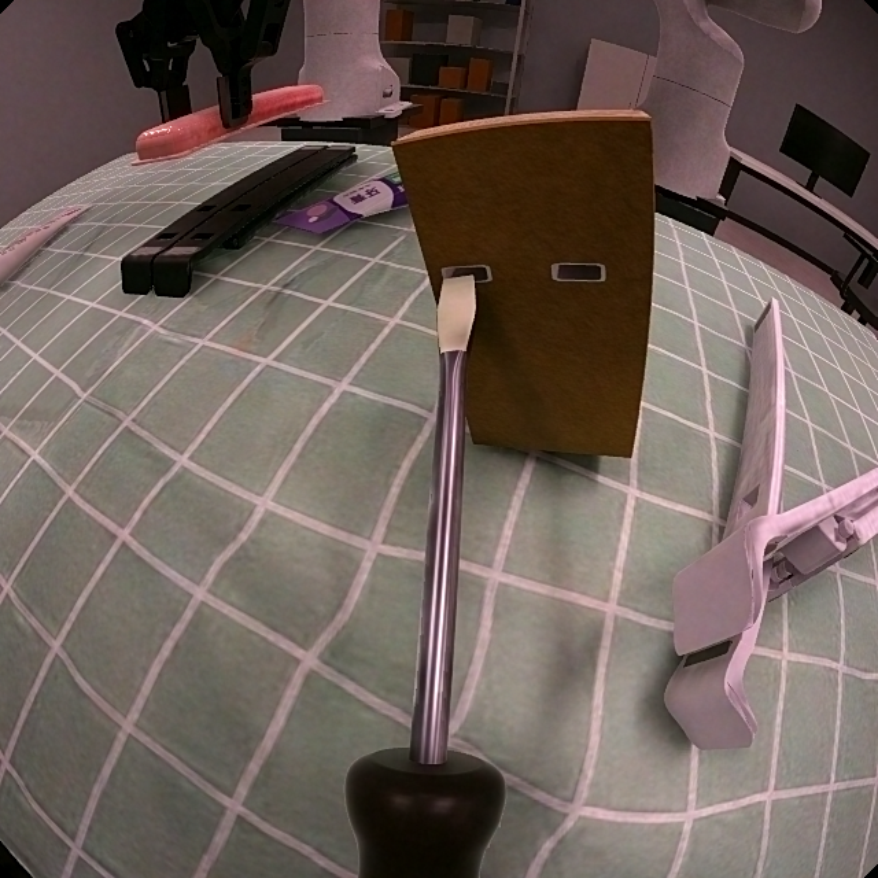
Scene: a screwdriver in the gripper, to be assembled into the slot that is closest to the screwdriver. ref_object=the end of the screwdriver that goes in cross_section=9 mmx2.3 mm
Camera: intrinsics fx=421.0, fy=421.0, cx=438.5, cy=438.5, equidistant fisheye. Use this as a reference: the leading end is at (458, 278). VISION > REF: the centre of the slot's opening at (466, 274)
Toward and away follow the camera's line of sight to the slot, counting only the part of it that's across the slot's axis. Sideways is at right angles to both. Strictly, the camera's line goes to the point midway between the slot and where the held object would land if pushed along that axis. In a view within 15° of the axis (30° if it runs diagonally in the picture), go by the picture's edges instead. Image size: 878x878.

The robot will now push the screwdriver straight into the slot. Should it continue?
No. Tilt the screwdriver's back end 17° to the left and 4° toward the viewer, pivoting on its leading end. Move the screwdriver 1 mm to the right and 1 mm toward the viewer. Then guide it straight in.

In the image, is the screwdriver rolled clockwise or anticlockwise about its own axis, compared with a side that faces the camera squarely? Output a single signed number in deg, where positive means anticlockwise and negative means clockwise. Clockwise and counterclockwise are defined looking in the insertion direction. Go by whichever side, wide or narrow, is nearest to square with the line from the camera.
15
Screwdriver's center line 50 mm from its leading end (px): (448, 463)
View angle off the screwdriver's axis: 39°
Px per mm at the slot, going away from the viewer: 3.4
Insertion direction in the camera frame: [0.30, -0.74, 0.60]
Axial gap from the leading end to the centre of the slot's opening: 2 mm
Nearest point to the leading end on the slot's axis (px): (464, 278)
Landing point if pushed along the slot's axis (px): (461, 274)
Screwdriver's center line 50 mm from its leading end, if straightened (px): (375, 424)
